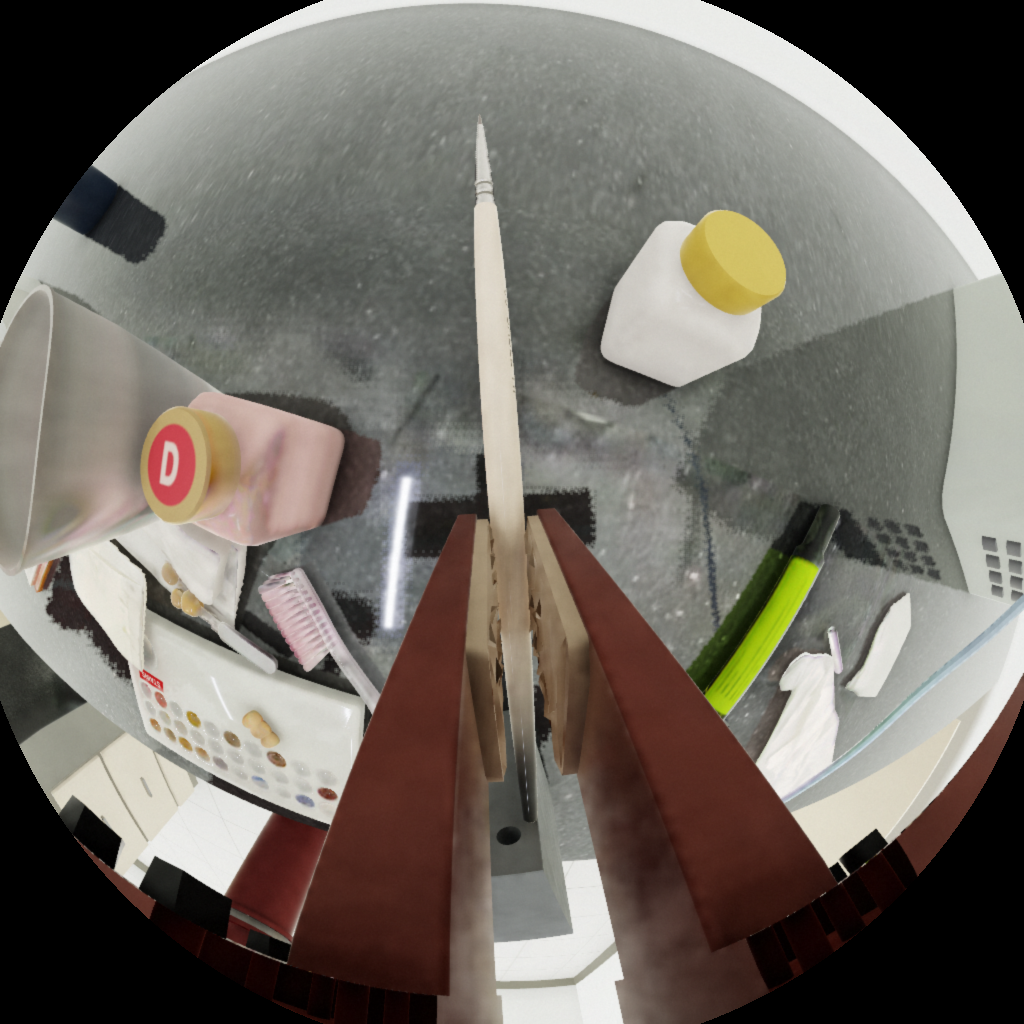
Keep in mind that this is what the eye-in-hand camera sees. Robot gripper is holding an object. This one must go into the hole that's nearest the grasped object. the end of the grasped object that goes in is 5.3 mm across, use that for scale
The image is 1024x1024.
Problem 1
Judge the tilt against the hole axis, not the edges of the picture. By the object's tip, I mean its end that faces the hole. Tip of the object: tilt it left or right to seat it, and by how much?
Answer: Right by 9°

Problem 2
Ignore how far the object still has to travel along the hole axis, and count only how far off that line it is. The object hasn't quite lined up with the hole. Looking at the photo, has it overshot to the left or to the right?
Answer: It has overshot to the right.

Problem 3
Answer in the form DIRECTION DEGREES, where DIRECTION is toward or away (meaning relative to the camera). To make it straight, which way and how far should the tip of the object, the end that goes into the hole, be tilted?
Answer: toward 3

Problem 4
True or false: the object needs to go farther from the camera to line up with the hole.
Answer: False

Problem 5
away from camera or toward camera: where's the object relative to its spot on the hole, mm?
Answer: away from camera, 1.1 mm
